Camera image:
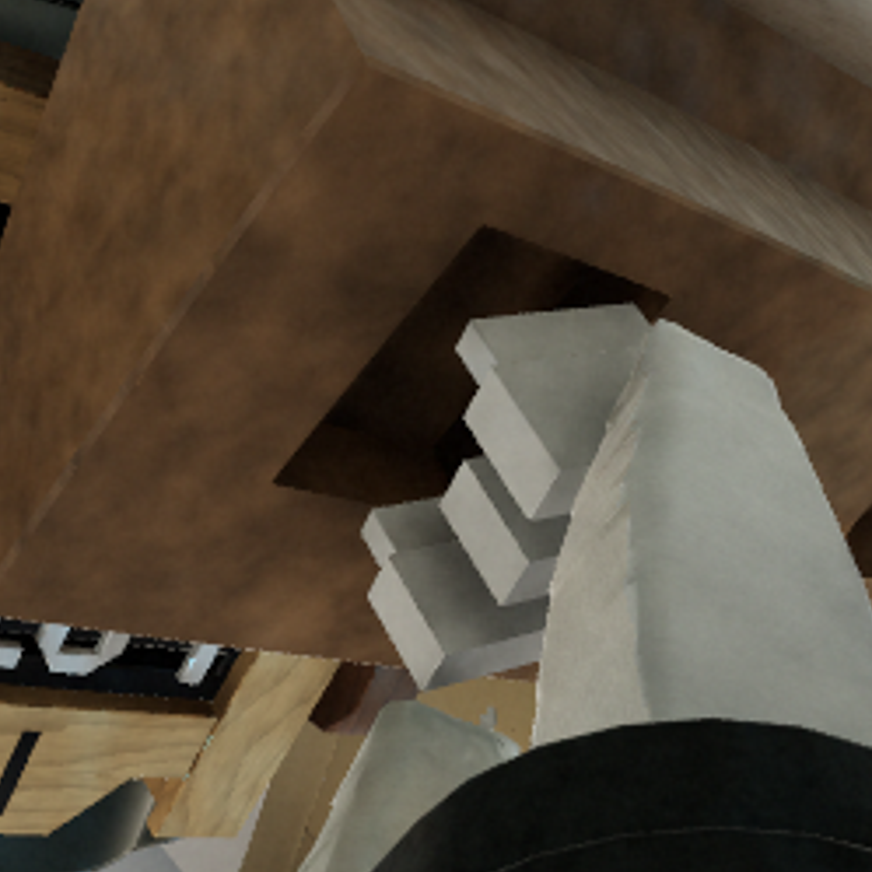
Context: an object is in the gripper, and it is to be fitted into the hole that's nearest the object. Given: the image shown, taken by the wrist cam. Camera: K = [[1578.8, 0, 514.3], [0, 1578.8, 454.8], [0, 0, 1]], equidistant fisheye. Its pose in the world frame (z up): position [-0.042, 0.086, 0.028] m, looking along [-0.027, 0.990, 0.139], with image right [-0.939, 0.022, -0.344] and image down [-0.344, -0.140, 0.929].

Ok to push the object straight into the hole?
No. Swing the object's back end 5° to the left and 7° toward the viewer, pivoting on its leading end. Turn it 17° clockwise, as seen from its back end. Then push it straight in.
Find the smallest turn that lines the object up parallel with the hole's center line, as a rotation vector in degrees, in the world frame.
[2, 3, 8]
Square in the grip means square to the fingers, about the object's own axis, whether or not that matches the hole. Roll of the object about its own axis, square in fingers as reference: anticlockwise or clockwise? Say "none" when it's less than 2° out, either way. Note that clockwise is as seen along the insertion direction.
anticlockwise
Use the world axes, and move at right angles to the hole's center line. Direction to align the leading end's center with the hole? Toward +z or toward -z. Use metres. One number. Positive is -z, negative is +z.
0.0000
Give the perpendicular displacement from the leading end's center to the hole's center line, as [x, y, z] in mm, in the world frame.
[0.5, -0.4, 0.0]
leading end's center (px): [493, 419]
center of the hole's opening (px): [472, 389]
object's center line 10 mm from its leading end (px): [548, 504]
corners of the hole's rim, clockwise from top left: [482, 223], [673, 297], [465, 523], [269, 483]
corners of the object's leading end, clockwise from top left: [468, 317], [634, 300], [513, 502], [358, 532]
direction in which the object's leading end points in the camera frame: [-0.48, -0.74, 0.46]
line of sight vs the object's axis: 61°
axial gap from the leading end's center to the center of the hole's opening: 0.0036 m
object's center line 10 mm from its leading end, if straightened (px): [535, 503]
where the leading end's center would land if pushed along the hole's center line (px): [478, 390]
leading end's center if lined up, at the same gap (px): [487, 418]
